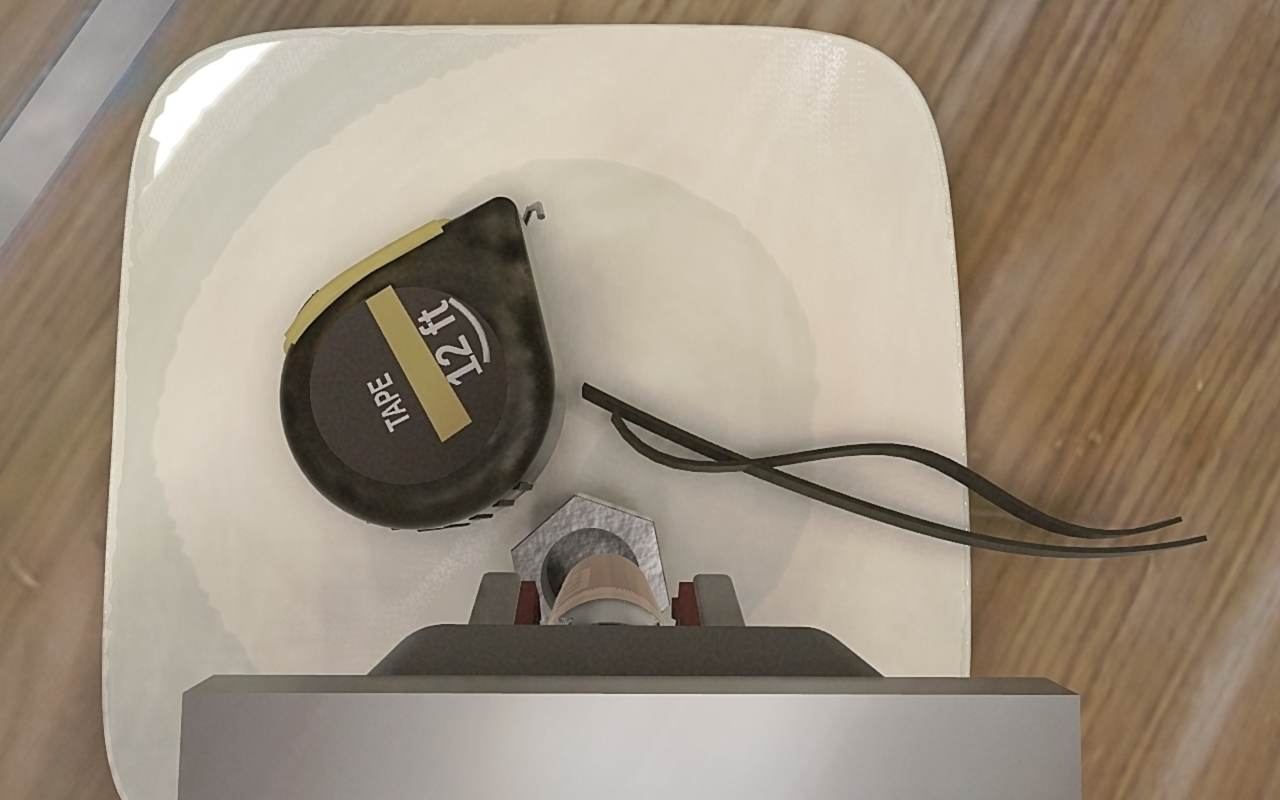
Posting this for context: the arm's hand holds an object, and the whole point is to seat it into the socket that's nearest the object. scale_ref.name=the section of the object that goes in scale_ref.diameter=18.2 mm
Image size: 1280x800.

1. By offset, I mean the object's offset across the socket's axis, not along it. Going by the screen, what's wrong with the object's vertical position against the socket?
It's low

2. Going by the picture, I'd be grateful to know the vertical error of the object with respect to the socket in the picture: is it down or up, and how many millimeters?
Down, 3.0 mm

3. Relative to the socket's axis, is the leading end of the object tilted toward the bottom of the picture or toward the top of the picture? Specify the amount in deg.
Up, 1 degree

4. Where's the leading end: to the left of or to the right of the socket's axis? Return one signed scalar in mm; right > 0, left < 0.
3.3

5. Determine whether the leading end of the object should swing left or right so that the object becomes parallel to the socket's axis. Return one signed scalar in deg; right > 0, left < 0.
1

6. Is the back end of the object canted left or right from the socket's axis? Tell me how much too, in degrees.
Right, 1 degree

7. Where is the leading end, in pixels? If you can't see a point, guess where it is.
(605, 598)

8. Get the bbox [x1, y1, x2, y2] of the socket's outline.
[540, 527, 640, 629]

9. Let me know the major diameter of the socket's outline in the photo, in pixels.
101 px

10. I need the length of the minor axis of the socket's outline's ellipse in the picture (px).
99 px

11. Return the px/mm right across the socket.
4.8

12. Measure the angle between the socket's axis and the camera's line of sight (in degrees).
6 degrees

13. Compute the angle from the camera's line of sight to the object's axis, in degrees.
9 degrees

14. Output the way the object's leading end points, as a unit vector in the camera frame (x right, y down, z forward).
[-0.04, 0.08, 1.00]

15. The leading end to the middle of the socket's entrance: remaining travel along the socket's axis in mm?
Unclear from nearly end-on: about 2 to 21 mm. A look from the side would settle it.

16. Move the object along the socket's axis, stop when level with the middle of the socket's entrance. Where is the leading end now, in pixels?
(606, 592)

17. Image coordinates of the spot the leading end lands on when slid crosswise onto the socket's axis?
(589, 583)
